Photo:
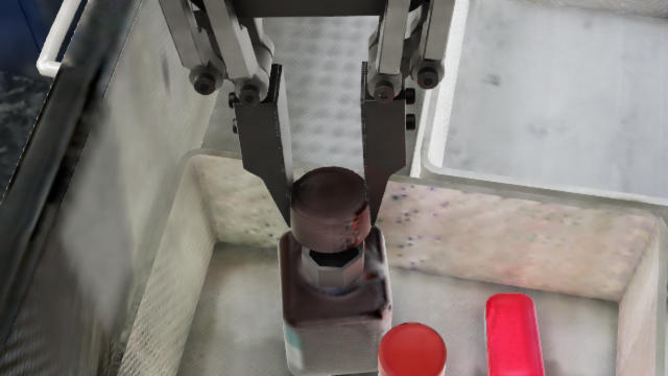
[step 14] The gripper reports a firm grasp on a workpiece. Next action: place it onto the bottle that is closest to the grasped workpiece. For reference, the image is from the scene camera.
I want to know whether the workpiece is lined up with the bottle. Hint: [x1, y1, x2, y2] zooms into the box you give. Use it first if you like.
[250, 180, 400, 330]
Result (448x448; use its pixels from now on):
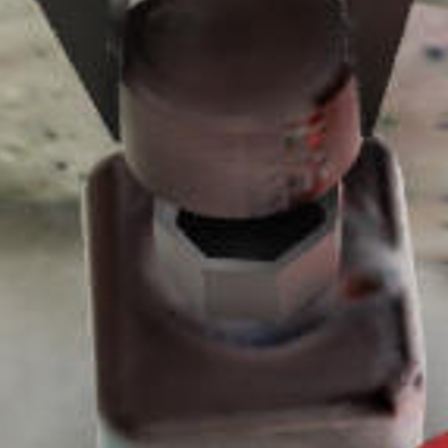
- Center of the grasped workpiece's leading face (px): (242, 134)
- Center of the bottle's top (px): (247, 191)
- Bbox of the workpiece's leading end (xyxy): [122, 51, 363, 222]
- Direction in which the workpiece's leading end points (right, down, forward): [0.05, 0.73, 0.68]
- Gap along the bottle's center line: 9 mm
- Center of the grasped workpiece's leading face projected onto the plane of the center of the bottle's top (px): (245, 175)
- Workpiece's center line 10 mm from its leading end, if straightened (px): (239, 87)

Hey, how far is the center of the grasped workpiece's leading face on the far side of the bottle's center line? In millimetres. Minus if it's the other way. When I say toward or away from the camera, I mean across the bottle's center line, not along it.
2

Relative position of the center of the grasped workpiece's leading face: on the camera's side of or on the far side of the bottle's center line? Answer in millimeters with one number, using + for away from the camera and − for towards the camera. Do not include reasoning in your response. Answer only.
2

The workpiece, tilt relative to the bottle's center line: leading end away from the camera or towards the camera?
Towards

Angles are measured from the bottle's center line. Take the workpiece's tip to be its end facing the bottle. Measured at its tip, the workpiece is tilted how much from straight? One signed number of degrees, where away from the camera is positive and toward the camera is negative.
-14°
